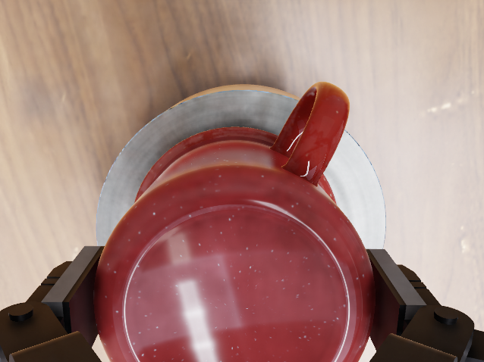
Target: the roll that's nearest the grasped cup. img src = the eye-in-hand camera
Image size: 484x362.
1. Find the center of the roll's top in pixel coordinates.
(240, 238)

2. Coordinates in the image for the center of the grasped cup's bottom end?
(235, 230)

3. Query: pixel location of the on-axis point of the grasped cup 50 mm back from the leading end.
(235, 272)

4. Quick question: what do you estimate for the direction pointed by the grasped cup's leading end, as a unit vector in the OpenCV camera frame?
[-0.01, -0.18, 0.98]

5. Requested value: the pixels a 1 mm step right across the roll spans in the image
2.1

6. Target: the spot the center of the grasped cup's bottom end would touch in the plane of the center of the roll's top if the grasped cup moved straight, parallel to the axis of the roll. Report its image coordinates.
(236, 217)

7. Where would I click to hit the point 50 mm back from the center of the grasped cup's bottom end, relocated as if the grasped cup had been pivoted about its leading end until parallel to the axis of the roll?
(232, 283)

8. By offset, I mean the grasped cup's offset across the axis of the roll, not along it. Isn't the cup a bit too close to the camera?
Yes

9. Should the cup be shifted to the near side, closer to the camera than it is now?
No

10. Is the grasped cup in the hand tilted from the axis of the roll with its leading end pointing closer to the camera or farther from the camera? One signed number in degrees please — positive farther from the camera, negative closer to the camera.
4

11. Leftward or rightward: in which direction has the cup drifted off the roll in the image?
Leftward

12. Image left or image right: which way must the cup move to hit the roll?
Image right

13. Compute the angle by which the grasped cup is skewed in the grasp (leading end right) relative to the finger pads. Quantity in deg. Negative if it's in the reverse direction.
0

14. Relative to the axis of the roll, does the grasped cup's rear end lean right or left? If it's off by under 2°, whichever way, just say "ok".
ok

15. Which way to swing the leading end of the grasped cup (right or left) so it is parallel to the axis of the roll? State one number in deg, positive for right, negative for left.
1
